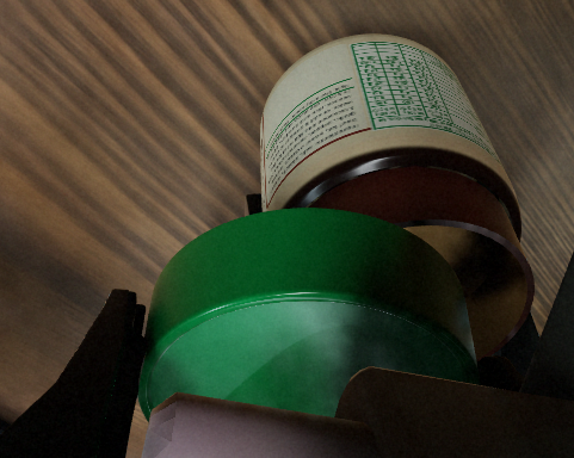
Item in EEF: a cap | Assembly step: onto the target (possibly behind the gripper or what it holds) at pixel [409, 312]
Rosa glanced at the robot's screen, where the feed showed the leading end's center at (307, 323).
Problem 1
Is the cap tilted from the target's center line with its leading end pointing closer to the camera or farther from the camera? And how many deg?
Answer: 0°

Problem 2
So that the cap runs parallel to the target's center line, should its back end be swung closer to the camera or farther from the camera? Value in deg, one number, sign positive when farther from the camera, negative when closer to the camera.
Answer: 0

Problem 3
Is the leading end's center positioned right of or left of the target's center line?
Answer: Left

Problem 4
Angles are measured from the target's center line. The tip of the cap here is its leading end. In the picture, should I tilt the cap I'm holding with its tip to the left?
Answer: Yes

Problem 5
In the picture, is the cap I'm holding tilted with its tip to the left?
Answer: No

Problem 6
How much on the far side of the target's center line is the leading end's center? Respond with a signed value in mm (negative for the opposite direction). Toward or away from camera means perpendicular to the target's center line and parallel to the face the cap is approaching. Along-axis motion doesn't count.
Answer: -14

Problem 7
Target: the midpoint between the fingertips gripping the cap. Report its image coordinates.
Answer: (308, 347)

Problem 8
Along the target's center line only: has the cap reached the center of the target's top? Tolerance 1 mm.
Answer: No

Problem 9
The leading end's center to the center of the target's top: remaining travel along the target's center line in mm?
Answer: 10 mm

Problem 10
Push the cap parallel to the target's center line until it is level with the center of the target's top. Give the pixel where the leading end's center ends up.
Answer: (303, 290)

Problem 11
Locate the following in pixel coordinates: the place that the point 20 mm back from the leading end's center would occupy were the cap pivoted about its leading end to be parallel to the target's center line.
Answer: (315, 402)

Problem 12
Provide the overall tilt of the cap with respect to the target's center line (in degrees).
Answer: 5°
